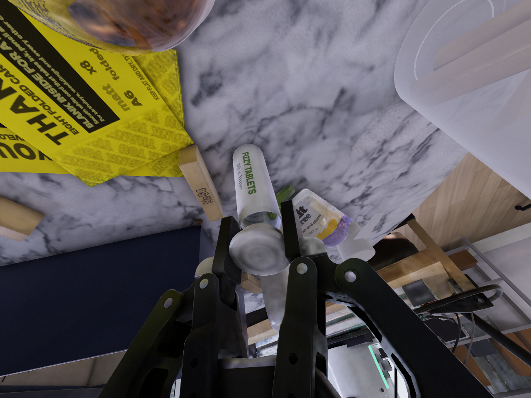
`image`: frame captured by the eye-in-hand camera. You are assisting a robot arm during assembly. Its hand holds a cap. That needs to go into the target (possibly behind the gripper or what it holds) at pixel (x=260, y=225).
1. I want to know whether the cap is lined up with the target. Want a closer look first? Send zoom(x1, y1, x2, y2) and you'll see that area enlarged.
zoom(220, 170, 320, 270)
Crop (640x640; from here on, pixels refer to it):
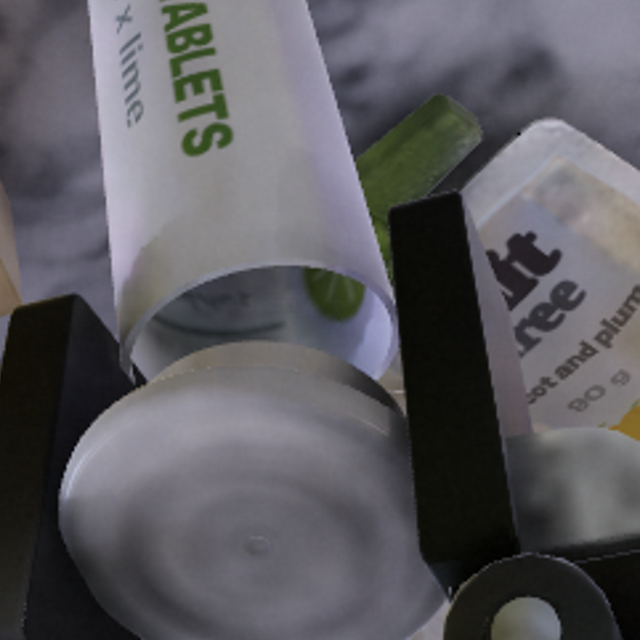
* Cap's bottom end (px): [270, 458]
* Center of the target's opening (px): [263, 352]
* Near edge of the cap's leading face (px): [257, 340]
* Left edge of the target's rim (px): [131, 378]
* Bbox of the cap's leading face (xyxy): [125, 341, 418, 562]
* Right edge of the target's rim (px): [393, 327]
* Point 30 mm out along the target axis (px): [315, 620]
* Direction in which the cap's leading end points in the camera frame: [0.09, -0.51, 0.85]
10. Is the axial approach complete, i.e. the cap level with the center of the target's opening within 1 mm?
No
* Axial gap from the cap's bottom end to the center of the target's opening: 16.4 mm
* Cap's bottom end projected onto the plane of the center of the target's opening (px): [244, 321]
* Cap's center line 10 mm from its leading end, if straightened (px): [288, 555]
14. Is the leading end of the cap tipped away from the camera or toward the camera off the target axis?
Away
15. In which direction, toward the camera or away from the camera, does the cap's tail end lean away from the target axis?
Toward
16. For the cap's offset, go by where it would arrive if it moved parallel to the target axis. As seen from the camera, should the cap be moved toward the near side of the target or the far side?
far
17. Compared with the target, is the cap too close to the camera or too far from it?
Too close
